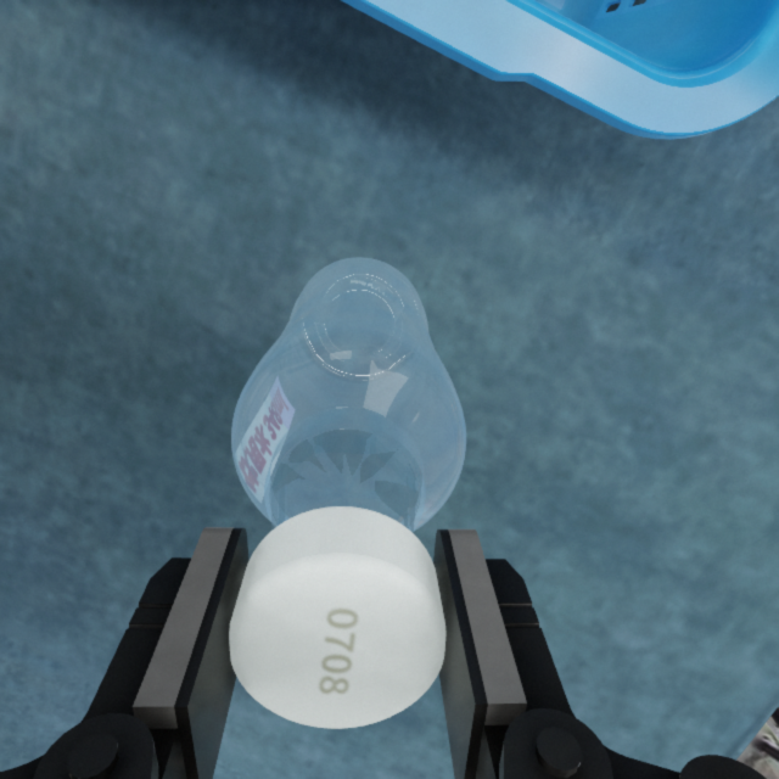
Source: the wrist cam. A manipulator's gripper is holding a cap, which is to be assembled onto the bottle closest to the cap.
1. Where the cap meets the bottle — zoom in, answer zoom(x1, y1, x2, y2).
zoom(200, 410, 510, 720)
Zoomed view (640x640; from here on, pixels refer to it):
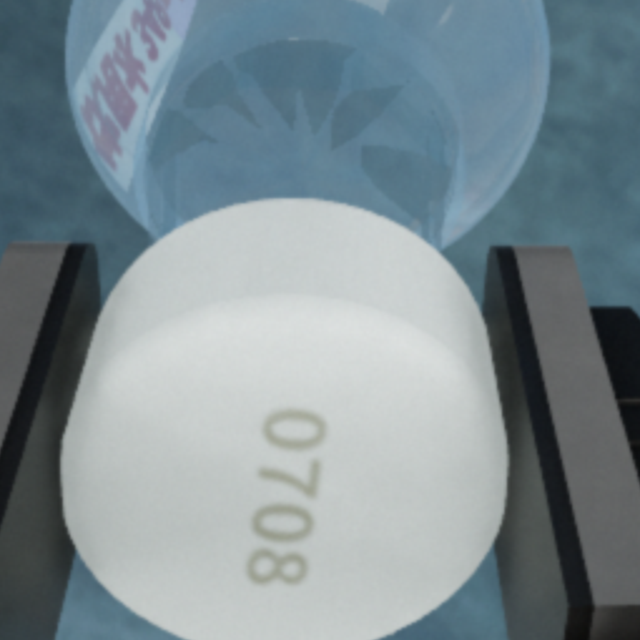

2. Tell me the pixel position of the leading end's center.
(292, 361)

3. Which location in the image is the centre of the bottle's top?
(296, 221)

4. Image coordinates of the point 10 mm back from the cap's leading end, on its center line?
(288, 440)

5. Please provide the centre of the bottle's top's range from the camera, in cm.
11.9 cm

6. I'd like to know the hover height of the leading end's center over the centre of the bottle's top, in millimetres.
9 mm

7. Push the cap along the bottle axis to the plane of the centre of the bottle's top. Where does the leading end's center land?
(297, 298)

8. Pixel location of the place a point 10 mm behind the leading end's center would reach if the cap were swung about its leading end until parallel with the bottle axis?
(286, 439)

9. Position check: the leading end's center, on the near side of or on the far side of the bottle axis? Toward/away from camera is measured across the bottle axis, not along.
Far side

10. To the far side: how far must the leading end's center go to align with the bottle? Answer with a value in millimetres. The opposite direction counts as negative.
-9

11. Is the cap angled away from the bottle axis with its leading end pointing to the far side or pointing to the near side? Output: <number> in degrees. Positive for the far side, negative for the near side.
0

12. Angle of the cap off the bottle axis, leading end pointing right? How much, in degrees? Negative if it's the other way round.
-1
